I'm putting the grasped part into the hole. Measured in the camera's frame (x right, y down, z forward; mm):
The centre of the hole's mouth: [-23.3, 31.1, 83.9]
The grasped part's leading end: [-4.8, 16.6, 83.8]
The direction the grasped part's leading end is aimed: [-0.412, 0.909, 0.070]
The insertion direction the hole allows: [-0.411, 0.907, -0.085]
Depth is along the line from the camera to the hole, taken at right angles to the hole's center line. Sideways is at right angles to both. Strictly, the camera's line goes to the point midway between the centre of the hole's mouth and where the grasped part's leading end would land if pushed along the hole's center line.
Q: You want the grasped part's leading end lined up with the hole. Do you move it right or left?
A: Left

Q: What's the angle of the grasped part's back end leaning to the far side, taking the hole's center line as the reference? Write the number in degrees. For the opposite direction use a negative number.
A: -8.9

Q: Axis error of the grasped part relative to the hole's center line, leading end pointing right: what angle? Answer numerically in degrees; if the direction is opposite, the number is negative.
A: 0.3

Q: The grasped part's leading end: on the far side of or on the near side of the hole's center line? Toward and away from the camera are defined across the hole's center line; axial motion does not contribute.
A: Near side
